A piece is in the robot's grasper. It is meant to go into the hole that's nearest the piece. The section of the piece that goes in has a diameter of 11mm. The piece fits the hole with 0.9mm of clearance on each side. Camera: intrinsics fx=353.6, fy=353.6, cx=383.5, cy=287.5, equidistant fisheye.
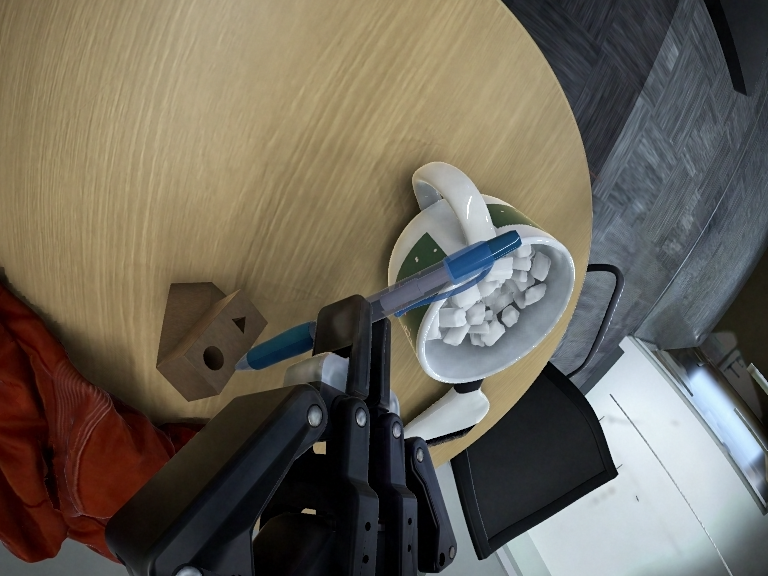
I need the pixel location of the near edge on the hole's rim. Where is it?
(204, 361)

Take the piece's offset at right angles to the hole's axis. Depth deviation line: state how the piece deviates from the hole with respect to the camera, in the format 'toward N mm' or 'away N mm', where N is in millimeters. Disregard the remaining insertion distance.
away 2.3 mm

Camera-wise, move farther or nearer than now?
Nearer

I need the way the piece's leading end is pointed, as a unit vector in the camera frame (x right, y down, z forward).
[-0.85, 0.40, 0.34]

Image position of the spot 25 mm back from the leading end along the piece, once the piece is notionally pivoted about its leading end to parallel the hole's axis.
(268, 357)

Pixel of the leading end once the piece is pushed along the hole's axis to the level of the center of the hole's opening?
(222, 372)

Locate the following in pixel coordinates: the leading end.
(235, 368)

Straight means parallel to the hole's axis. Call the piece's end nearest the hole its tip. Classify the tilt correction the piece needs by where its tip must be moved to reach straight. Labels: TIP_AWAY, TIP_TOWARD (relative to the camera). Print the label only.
TIP_AWAY

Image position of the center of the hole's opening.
(213, 358)

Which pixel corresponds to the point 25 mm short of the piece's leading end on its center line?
(269, 353)

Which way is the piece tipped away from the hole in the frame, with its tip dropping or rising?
dropping

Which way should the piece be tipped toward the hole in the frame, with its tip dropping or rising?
rising

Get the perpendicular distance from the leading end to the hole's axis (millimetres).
8.7 mm
